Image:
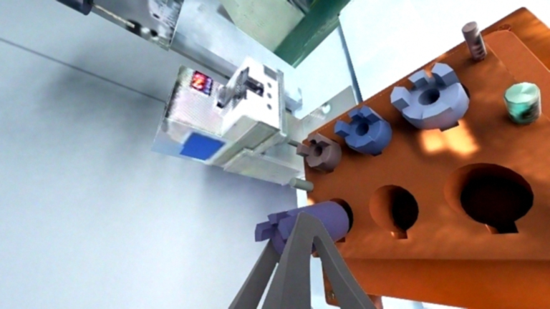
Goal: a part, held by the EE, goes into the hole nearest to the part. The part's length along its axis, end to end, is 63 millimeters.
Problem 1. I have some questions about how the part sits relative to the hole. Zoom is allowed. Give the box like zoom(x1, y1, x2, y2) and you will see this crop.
zoom(220, 120, 380, 280)
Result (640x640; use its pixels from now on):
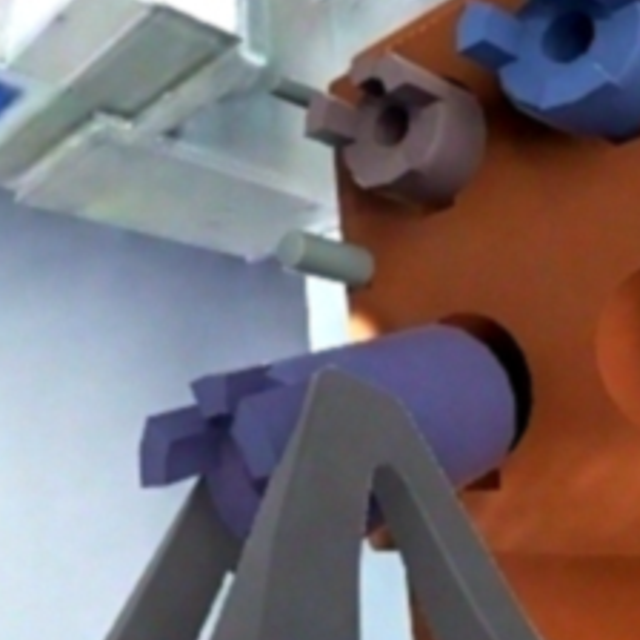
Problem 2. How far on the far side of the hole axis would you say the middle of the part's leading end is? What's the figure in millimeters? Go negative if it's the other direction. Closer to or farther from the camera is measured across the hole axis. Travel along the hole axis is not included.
0.0
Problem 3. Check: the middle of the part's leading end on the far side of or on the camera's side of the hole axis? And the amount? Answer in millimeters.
0.0 mm
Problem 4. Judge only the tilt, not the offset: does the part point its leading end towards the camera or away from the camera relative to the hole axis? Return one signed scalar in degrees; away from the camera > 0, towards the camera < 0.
+7
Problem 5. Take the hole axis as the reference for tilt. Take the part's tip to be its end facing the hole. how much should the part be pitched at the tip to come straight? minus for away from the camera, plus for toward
+7°
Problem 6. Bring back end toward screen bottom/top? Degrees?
Toward screen top, 14°
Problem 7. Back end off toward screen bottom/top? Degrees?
Toward screen bottom, 14°
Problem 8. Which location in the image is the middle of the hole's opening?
(468, 398)
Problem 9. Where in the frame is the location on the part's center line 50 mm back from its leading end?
(268, 463)
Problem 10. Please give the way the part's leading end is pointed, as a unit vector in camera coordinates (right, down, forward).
[0.72, 0.04, 0.69]
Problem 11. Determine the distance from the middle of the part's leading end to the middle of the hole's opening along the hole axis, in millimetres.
7.0 mm
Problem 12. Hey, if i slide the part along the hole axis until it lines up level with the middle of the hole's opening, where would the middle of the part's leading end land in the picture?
(467, 401)
